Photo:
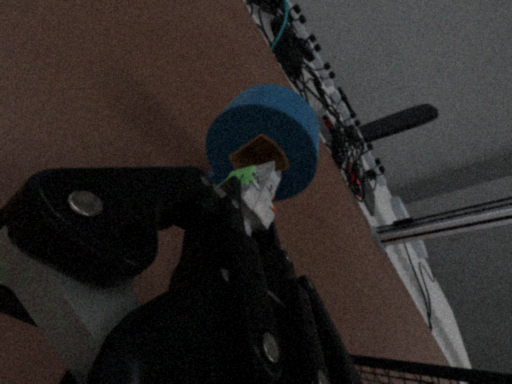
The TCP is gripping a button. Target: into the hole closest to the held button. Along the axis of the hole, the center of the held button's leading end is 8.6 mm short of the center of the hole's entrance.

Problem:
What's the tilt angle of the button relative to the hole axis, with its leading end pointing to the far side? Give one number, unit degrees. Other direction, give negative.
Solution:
-6
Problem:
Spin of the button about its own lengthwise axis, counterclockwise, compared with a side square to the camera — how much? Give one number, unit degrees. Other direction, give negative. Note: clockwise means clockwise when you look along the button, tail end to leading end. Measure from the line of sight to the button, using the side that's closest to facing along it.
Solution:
-36
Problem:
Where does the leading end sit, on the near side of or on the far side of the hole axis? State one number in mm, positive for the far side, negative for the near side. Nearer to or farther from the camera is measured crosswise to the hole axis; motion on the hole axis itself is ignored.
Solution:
0
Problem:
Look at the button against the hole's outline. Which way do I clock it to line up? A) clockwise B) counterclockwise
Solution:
B
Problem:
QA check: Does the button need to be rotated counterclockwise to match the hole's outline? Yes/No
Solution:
Yes
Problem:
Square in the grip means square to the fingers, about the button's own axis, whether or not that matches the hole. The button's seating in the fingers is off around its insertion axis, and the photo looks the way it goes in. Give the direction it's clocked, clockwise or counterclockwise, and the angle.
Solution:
clockwise, 7°
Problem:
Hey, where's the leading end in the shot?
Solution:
[260, 170]
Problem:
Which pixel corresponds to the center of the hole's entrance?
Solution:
[258, 162]
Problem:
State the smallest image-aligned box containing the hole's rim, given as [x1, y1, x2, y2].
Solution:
[230, 136, 287, 182]
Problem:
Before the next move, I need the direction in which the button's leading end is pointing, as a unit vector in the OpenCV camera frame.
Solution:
[0.36, -0.70, 0.61]
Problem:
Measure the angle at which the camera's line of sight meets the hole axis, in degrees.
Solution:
38
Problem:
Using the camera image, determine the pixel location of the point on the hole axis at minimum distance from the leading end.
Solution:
[255, 168]
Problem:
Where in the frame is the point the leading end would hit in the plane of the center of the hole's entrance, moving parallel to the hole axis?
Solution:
[262, 164]
